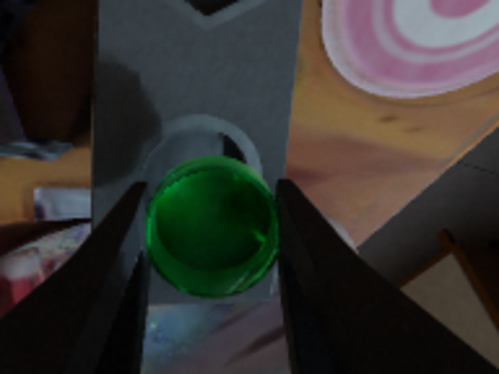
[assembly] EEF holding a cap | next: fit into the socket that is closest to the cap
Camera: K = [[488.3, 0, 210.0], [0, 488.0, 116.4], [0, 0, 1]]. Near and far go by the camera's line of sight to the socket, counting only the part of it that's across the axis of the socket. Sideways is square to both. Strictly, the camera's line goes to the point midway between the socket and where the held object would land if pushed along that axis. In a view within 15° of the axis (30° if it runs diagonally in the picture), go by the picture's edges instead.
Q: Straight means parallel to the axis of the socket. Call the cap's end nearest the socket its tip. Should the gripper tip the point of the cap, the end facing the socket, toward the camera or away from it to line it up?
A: Toward the camera

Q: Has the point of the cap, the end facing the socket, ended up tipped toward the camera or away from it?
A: Away from it

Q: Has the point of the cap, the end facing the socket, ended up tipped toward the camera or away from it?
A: Away from it

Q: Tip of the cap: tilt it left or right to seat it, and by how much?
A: Left by 8°
